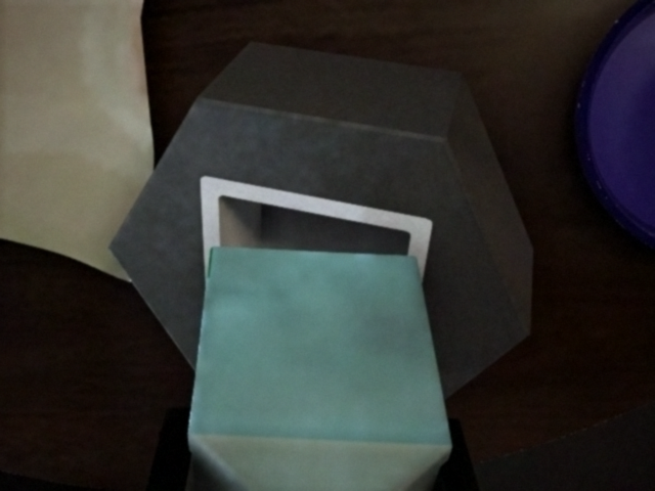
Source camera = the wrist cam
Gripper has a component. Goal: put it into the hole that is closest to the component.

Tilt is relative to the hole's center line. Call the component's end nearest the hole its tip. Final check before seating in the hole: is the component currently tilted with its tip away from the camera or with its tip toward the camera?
It is tilted with its tip 3° toward the camera.
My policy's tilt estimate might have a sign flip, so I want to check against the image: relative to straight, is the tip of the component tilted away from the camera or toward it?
The tip is tilted toward the camera.
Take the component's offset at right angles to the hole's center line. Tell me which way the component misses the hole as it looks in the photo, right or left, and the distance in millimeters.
Right, 3 millimeters
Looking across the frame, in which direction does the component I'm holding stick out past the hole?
To the right.
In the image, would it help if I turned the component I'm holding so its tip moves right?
Yes
